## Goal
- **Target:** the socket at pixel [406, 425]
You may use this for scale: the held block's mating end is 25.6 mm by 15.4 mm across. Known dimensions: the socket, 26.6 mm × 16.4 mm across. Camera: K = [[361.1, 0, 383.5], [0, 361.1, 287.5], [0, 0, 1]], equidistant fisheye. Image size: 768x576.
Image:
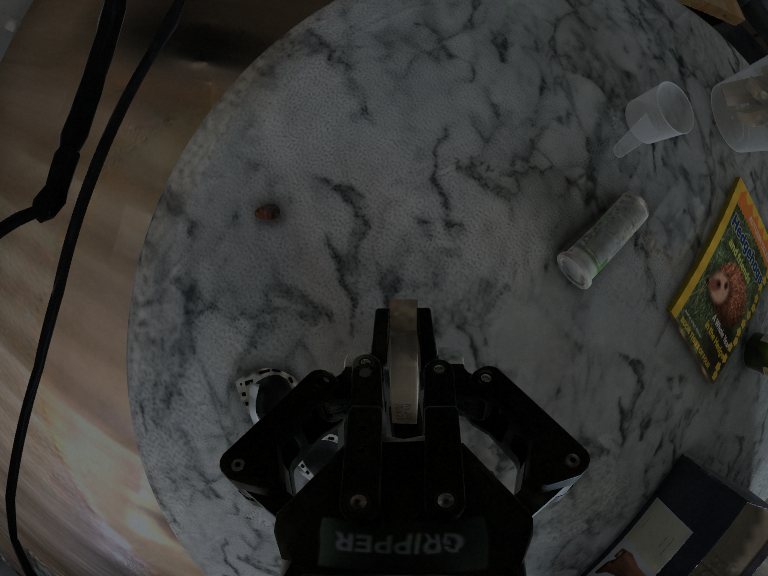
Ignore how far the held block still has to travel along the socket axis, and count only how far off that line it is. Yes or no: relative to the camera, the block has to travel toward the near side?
Yes
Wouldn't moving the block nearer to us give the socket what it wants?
Yes
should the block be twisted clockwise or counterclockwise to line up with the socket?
counterclockwise
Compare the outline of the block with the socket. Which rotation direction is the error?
Clockwise
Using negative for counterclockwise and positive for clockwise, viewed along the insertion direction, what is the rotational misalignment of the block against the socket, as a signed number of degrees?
+10.4°
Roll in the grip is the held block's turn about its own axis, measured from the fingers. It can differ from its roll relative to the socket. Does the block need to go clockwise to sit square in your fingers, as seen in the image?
No
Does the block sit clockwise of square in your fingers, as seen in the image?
Yes
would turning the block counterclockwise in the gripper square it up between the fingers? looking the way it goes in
yes
